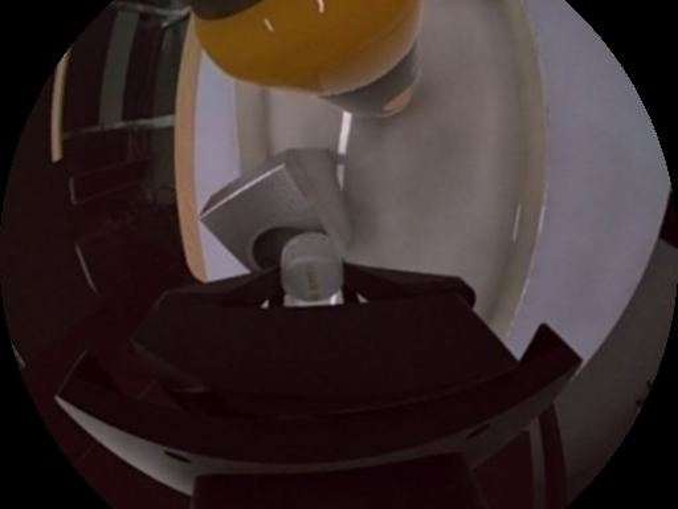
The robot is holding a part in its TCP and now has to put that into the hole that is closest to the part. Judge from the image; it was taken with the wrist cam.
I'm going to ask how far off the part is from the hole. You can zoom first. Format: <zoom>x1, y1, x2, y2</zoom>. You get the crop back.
<zoom>220, 150, 430, 360</zoom>
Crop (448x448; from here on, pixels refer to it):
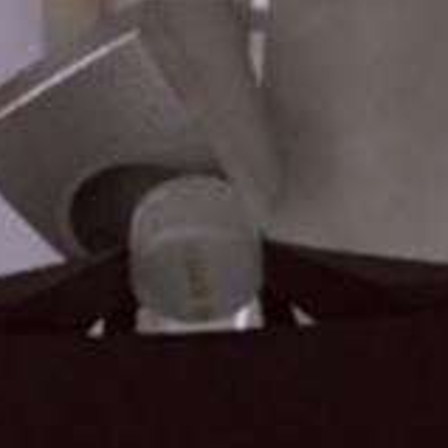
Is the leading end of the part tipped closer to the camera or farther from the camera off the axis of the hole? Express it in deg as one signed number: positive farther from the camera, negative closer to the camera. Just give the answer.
+4
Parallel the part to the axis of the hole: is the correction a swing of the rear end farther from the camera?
yes
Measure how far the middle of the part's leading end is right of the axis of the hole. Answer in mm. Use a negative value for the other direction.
+14
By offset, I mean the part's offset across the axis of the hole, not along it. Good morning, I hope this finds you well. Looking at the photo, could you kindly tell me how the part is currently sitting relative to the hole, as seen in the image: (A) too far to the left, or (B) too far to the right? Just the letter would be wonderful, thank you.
B
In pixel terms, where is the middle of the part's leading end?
[194, 228]
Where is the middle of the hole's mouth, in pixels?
[139, 221]
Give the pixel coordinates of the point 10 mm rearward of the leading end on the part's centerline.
[196, 255]
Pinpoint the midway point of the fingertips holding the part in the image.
[196, 266]
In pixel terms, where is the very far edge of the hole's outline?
[143, 270]
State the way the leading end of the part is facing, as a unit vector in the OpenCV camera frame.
[-0.12, -0.62, 0.78]
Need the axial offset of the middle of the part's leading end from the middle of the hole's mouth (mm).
3
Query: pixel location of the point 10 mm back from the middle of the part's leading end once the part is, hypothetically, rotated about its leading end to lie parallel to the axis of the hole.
[196, 257]
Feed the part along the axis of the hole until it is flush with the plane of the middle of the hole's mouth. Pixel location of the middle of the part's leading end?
[193, 219]
